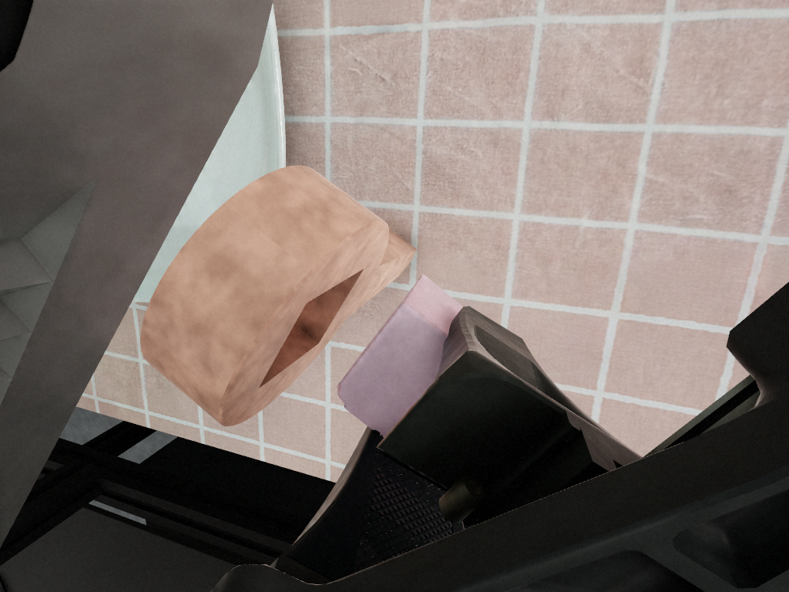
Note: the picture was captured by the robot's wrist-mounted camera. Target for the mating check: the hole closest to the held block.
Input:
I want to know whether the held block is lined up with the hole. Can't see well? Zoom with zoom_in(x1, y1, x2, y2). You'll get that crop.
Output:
zoom_in(150, 10, 560, 420)
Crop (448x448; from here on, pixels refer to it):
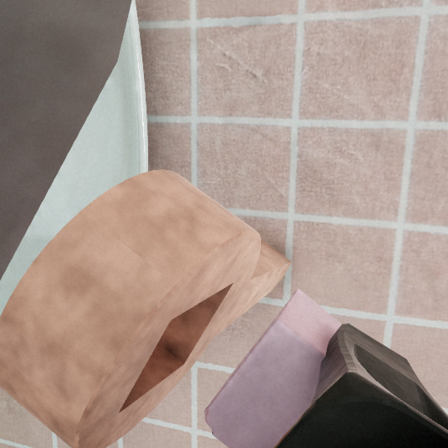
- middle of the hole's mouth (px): [178, 344]
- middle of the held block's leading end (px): [250, 349]
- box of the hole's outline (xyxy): [117, 282, 233, 413]
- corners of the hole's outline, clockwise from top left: [172, 316], [233, 282], [183, 366], [117, 413]
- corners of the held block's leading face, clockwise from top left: [298, 288], [280, 313], [195, 422], [229, 376]
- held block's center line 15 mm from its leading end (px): [295, 384]
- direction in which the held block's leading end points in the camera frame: [-0.79, -0.61, 0.01]
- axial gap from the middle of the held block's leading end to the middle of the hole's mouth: 20.2 mm
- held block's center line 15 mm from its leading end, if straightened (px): [295, 384]
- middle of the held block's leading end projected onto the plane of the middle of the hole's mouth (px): [192, 305]
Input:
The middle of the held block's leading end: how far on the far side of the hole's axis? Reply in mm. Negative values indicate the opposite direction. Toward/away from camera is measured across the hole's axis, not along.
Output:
-16.9
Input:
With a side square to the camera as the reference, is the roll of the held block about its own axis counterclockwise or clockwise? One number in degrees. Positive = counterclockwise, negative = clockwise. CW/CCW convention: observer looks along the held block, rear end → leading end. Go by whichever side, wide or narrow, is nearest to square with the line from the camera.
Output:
20
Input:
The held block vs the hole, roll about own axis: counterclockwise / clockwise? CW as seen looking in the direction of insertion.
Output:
clockwise
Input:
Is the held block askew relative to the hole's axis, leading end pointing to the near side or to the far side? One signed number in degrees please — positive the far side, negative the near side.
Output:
-7
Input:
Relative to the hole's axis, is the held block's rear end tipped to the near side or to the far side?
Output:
far side
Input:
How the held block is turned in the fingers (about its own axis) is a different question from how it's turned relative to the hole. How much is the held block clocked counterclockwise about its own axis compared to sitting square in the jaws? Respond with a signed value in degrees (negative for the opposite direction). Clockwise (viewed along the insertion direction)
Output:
-9
